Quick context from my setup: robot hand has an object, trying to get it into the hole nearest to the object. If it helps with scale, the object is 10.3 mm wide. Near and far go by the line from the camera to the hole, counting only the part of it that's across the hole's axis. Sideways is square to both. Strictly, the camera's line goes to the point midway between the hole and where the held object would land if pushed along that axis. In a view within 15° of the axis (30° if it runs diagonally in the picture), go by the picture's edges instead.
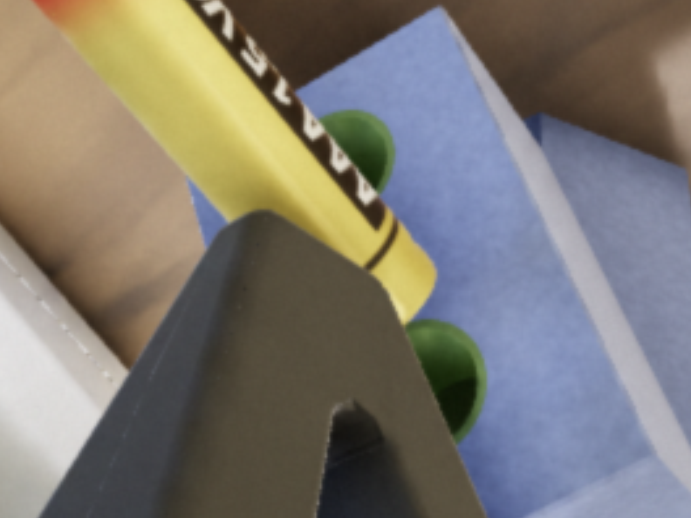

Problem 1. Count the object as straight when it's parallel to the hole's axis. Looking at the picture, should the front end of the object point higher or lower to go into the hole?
higher
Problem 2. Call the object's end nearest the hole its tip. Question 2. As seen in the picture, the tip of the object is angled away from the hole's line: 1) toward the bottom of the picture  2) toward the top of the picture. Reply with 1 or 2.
1
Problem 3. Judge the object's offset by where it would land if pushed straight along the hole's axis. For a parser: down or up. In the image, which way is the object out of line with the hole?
up
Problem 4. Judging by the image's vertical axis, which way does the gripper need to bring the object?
Down
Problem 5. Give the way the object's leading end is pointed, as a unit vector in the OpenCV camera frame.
[0.59, 0.71, 0.39]
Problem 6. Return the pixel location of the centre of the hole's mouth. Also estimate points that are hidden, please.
(415, 390)
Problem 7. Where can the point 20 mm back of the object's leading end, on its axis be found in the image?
(240, 133)
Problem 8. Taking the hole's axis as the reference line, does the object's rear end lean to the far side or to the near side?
Far side
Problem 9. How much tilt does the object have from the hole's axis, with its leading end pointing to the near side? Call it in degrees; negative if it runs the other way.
28.6
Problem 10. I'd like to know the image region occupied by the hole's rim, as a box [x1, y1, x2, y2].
[355, 328, 477, 455]
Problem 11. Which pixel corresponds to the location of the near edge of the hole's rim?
(460, 429)
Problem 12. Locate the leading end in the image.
(393, 313)
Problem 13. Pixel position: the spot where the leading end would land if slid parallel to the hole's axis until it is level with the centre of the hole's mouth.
(433, 349)
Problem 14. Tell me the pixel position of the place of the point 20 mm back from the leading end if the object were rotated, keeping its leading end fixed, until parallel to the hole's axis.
(271, 204)
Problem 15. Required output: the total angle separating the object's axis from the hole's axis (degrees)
29.6
